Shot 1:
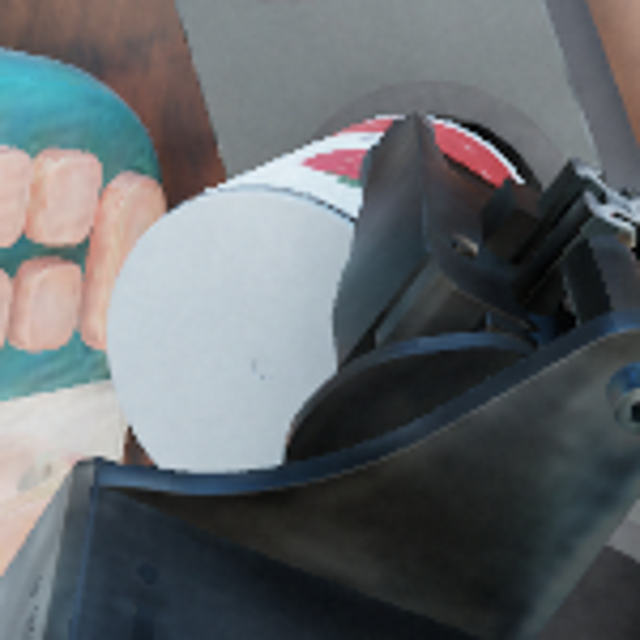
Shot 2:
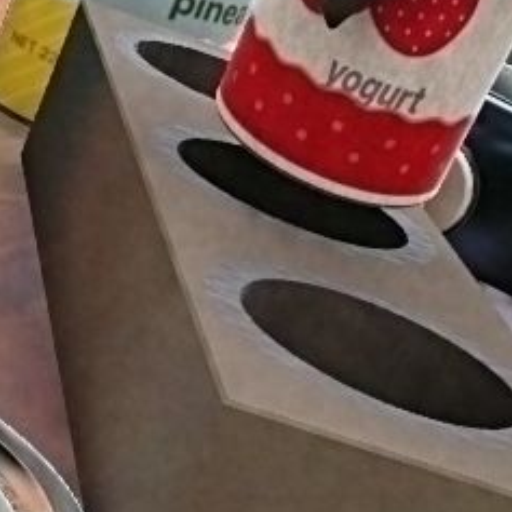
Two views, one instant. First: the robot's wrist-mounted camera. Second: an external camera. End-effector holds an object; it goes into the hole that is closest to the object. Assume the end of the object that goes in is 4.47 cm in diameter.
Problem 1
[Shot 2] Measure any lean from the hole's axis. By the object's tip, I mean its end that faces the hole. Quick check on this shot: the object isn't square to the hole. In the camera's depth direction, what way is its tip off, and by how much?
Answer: Away from the camera, 11.5°
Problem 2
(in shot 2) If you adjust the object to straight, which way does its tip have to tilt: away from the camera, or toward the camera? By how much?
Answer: Toward the camera, 11.5 degrees
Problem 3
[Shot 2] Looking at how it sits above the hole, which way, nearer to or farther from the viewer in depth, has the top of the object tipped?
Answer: Toward the viewer
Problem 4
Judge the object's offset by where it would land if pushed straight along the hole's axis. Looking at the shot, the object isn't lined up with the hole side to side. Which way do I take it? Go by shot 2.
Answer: Left
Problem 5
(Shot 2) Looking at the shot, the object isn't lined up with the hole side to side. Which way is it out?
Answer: Right
